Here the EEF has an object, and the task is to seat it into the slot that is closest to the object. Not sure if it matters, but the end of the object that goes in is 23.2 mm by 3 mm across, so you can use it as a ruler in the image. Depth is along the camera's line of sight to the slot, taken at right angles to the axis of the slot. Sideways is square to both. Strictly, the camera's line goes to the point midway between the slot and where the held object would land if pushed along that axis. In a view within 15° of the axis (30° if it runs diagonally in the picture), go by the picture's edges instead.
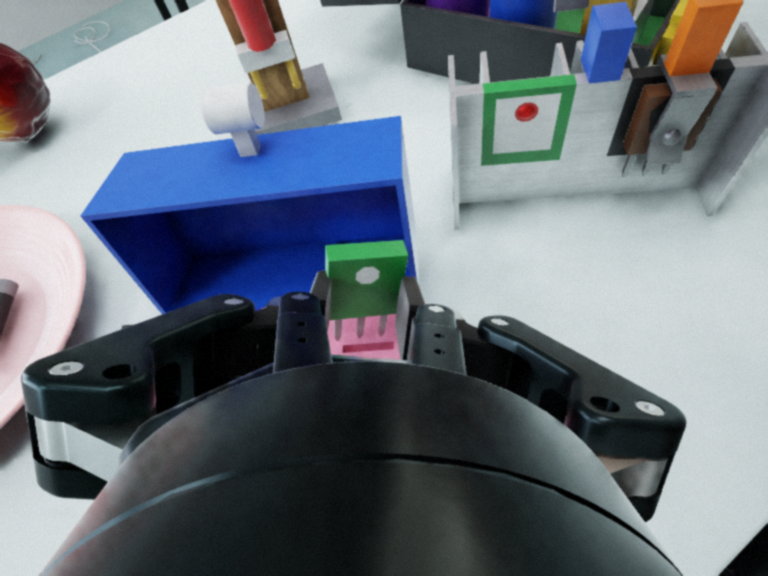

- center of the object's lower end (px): (359, 337)
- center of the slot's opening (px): (368, 347)
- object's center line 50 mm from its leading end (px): (366, 257)
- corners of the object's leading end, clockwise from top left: (335, 338), (382, 333), (382, 336), (335, 342)
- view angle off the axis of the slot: 27 degrees
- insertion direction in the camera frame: [0.15, 0.52, 0.84]
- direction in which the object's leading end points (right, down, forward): [-0.09, 0.68, 0.72]
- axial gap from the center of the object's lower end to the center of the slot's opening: 0.0110 m
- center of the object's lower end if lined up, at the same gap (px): (363, 337)
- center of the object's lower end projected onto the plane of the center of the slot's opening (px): (363, 347)
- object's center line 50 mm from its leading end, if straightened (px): (332, 278)
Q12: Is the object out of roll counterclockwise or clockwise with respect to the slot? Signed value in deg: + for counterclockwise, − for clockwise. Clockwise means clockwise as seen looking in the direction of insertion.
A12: 11
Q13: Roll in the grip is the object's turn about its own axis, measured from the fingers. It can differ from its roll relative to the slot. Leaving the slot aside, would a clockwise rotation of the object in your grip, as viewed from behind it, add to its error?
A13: No
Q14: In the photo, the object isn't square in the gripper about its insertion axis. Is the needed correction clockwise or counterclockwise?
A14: Clockwise
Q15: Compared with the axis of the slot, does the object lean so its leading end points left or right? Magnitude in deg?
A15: left, 17 degrees
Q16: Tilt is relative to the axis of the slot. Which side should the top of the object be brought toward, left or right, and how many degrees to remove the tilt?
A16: Left, 17°
